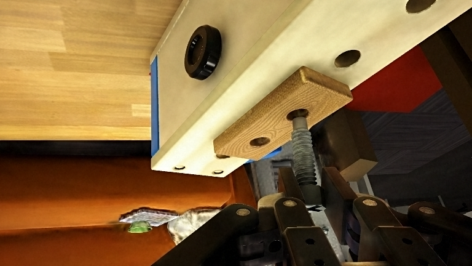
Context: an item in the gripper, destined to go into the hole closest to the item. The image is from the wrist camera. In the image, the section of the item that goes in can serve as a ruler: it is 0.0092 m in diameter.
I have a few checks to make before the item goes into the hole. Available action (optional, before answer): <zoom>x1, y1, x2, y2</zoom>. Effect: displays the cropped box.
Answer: <zoom>240, 90, 340, 190</zoom>
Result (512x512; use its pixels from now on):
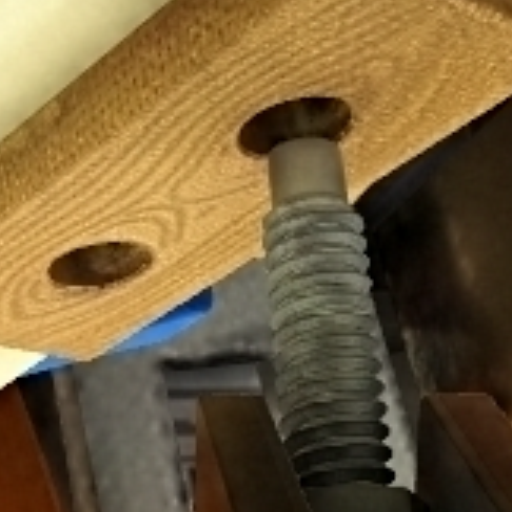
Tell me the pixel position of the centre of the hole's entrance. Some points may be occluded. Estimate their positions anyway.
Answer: [296, 129]
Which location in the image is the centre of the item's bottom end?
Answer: [304, 152]
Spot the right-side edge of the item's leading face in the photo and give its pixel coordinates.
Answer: [341, 147]
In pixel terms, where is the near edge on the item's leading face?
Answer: [299, 135]
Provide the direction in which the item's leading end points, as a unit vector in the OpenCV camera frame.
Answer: [0.00, -0.89, 0.46]
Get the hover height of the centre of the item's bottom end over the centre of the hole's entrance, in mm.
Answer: 4
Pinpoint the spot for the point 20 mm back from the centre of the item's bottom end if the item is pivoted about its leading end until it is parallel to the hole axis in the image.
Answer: [347, 309]
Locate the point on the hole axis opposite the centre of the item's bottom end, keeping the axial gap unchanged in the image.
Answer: [303, 156]
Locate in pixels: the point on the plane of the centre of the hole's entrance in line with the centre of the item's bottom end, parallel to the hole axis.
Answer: [296, 126]
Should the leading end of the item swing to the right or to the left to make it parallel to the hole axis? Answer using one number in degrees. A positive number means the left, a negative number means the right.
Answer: 8
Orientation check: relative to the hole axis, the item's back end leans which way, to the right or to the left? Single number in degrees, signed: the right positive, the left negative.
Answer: -8
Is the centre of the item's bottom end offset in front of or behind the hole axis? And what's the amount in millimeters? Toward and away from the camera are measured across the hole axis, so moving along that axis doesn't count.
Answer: 1 mm in front
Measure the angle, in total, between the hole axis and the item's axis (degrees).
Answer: 8
